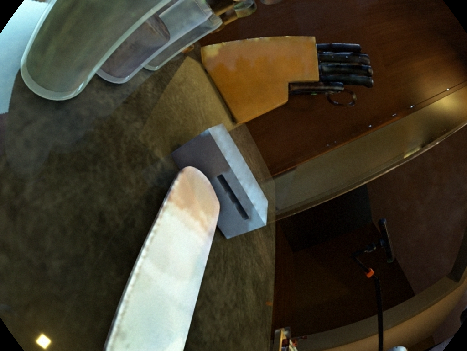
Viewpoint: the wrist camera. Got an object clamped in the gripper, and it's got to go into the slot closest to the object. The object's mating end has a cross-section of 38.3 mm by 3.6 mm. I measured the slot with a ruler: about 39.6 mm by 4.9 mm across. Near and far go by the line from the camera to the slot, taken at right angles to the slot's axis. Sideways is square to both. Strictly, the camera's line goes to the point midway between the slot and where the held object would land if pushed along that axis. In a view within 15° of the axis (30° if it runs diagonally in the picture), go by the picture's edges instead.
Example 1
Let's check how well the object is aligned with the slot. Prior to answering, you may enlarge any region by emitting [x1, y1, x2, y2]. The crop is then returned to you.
[0, 40, 290, 330]
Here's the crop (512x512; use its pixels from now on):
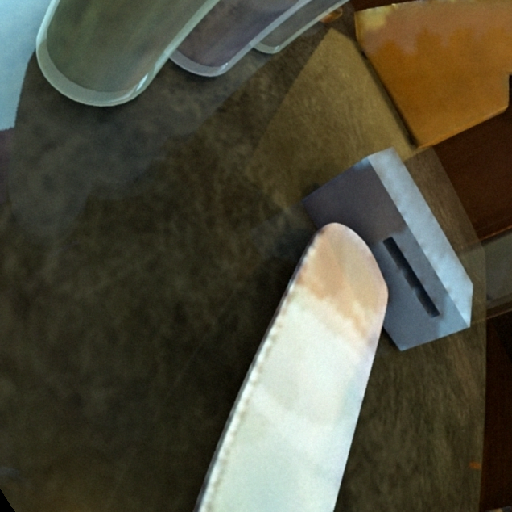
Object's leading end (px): (363, 246)
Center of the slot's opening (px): (412, 279)
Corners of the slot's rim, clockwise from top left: (381, 241), (392, 235), (440, 314), (430, 318)
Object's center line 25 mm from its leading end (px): (349, 282)
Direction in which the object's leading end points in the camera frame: [0.07, -0.46, 0.89]
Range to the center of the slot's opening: 13.5 cm
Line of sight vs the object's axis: 31 deg
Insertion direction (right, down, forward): [0.19, -0.36, 0.91]
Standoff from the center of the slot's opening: 2.2 mm
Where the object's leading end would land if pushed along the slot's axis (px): (365, 244)
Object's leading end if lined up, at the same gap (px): (411, 282)
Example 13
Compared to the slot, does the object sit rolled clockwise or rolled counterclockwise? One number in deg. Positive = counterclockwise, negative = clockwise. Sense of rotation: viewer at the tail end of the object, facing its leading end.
-1
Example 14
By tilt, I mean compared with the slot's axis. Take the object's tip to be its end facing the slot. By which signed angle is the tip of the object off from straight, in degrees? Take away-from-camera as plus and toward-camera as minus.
-2°
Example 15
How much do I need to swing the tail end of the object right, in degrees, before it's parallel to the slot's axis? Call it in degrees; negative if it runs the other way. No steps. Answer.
-9
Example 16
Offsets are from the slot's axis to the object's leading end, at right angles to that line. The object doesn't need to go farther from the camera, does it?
Yes, it does.
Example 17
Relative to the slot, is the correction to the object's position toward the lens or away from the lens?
Away from the lens
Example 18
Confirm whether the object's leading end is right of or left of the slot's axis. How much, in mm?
23.5 mm left
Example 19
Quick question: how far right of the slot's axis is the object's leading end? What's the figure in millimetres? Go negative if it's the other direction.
-23.5
